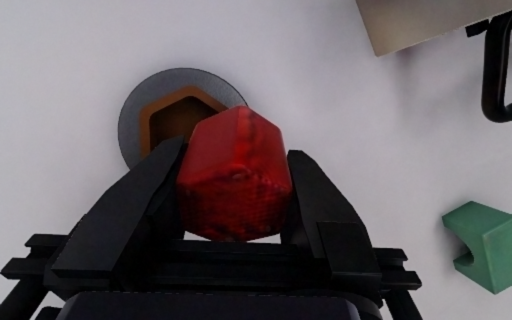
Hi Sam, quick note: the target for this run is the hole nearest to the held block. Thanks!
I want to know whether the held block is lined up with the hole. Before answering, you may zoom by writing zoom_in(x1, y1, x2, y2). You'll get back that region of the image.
zoom_in(80, 30, 370, 320)
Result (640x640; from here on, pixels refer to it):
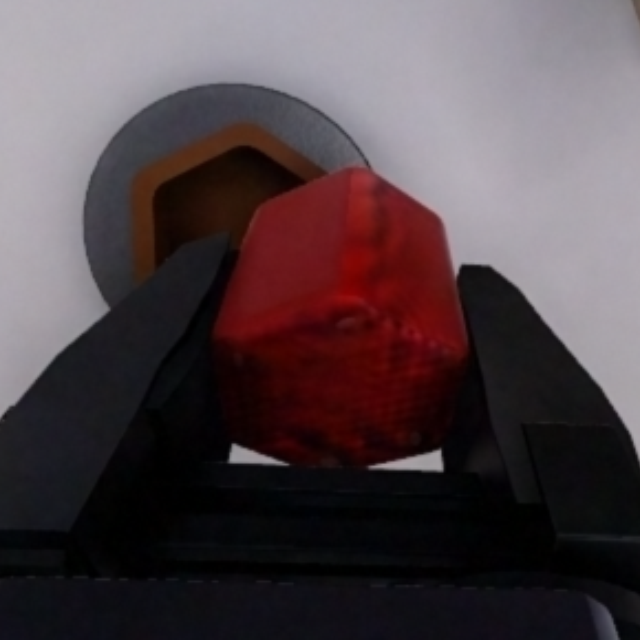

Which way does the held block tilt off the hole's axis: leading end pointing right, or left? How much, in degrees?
Right, 7°

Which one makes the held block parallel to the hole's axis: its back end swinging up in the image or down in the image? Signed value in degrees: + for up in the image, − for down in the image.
26

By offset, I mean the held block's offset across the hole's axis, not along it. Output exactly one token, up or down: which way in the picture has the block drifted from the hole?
down

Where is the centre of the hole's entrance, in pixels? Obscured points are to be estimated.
[243, 240]

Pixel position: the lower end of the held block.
[349, 255]

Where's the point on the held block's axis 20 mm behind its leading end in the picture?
[344, 315]

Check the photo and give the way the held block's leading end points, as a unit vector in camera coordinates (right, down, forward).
[-0.01, -0.62, 0.79]

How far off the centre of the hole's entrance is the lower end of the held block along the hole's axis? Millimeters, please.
Can't tell exactly when looking along the axis: probably 7 to 21 mm. A look from the side would settle it.

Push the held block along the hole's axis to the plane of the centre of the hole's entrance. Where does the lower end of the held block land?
[344, 245]

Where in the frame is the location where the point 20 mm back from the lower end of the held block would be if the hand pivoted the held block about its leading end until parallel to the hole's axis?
[358, 271]
